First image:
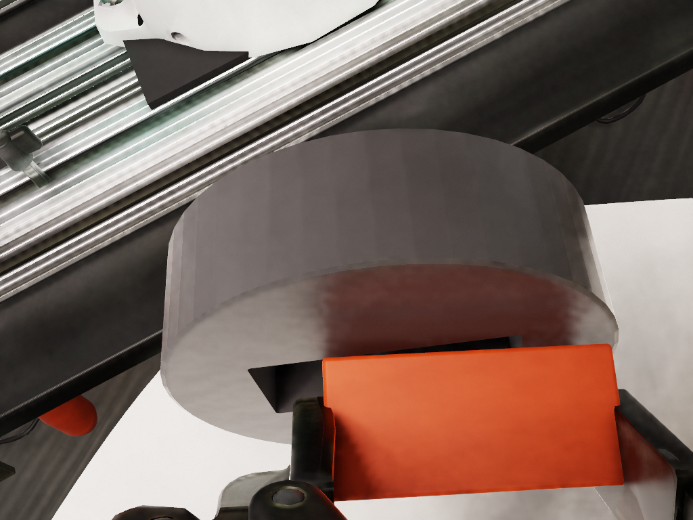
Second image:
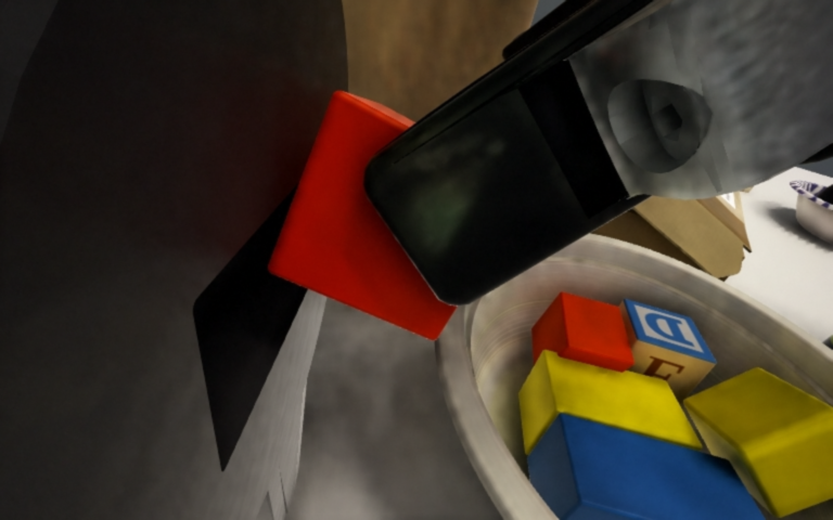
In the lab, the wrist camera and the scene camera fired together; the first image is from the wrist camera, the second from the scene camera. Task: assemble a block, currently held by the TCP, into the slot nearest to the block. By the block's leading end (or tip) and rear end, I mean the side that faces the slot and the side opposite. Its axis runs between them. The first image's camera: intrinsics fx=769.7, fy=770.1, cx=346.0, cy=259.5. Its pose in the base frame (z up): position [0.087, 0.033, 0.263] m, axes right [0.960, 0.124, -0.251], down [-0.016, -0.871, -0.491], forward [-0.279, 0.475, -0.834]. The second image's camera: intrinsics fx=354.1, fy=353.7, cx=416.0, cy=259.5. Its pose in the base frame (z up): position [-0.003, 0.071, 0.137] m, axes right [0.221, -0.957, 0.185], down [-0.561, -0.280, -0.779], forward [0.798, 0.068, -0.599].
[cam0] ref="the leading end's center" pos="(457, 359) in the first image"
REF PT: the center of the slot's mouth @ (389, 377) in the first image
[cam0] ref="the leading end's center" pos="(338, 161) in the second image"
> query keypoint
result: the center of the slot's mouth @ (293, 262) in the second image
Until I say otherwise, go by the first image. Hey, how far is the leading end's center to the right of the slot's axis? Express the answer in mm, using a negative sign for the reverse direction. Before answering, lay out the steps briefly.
Leading end at (457, 359), slot at (389, 377)
Gap along the axis ≈ 4.1 mm
Pushed straight in, it lands at (454, 342)
Its miss has a component of 69.3 px to the right
Scale that way ≈ 4.35 px/mm
Offset = 69.3 / 4.35 = 15.9 mm
Answer: +15.9
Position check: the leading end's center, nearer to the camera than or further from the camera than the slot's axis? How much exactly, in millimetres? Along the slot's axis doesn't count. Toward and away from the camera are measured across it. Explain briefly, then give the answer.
The first image: leading end at (457, 359), slot at (389, 377)
The second image: leading end at (338, 161), slot at (293, 262)
Let g be the gap along the axis, d the offset away from the first image's camera, and s the offset to the right in the first image
s ≈ 15.9 mm
In the first image it looks -2.5 mm out along the axis: 0.92 g + 0.38 d - 0.02 s = -2.5
In the second image it looks -22.1 mm across the axis (down is positive): 0.83 d - 0.55 s = -22.1
Solving: g = 4.3 mm, d = -16.1 mm
Answer: Nearer, 16.1 mm
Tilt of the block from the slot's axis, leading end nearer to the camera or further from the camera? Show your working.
If it were straight, the block would be seen about 67° from end-on
It's seen about 82° from end-on
Its rear end leans 82 - 67 = 15° further from the camera, so its leading end points nearer to the camera
Answer: Nearer
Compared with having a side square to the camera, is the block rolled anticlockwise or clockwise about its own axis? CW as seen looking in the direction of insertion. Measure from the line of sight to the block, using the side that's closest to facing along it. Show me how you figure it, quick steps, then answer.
Across its leading end, its midline runs from (322, 366) to (590, 352)
Square to the camera, that would run from (324, 369) to (596, 348)
So it's rolled about 10° clockwise
Answer: Clockwise
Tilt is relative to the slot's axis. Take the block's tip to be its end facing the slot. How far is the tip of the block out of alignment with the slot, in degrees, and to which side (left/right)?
3 degrees, right
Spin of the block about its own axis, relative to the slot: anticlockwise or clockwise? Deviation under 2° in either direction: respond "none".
Clockwise
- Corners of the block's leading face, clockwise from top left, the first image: (321, 357), (612, 342), (572, 361), (322, 373)
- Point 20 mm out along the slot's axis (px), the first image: (397, 459)
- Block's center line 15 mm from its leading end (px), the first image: (464, 429)
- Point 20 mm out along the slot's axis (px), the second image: (398, 279)
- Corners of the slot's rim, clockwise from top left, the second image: (333, 142), (326, 248), (222, 475), (191, 304)
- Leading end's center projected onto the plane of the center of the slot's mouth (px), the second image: (318, 157)
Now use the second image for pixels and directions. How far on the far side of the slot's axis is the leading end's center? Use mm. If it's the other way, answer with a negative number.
+7.8
